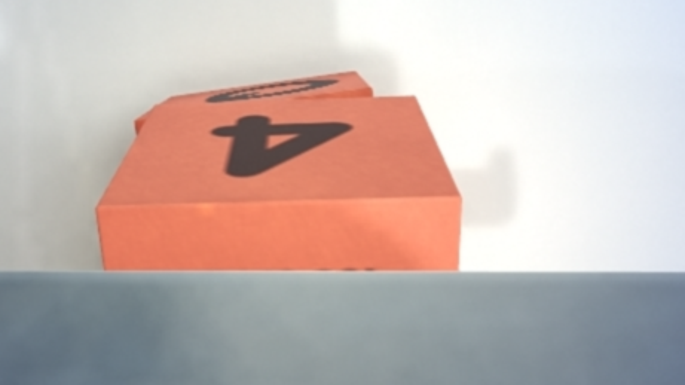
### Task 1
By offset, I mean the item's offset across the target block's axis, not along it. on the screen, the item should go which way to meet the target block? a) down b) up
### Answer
a
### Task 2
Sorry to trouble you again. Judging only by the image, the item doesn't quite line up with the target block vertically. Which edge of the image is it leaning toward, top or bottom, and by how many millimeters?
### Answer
Top, 2 mm
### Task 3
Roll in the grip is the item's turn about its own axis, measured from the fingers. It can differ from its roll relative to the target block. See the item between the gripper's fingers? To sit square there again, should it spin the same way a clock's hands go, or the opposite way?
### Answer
It should spin the same way as a clock's hands, by 2°.
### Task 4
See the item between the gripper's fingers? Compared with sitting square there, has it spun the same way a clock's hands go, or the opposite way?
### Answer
It has spun the opposite way to a clock's hands, by 2°.
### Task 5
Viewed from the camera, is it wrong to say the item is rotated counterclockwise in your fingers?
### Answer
No
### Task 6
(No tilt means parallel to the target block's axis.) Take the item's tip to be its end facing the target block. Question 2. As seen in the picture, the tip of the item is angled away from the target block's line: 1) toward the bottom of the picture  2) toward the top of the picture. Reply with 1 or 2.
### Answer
2
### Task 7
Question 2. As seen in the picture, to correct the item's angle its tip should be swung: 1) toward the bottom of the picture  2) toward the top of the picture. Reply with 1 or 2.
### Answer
1
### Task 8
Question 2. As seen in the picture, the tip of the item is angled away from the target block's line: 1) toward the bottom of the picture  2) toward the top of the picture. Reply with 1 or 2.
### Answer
2
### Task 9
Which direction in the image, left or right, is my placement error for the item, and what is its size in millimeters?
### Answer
Right, 4 mm
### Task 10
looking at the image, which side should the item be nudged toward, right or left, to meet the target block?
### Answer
left
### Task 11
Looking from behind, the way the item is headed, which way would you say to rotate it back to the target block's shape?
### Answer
Counterclockwise.
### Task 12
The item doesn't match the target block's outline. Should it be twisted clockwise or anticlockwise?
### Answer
anticlockwise
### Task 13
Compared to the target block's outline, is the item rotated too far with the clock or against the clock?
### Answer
with
